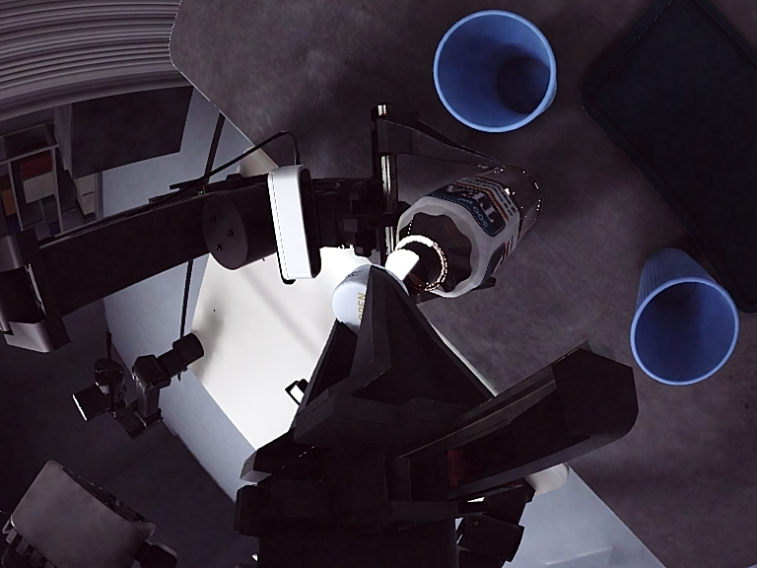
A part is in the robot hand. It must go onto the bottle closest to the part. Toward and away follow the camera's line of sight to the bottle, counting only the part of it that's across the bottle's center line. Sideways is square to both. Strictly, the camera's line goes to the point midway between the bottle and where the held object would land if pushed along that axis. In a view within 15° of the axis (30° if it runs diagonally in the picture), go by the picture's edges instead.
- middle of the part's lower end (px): (377, 294)
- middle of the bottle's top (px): (405, 272)
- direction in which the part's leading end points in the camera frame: [0.42, -0.50, 0.76]
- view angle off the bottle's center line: 37°
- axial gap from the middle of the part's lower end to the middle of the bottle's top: 25.2 mm
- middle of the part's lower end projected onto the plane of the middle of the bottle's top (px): (406, 273)

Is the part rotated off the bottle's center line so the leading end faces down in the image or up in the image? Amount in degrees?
up, 10°

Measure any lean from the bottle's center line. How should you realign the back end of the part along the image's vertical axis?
Tilt it up
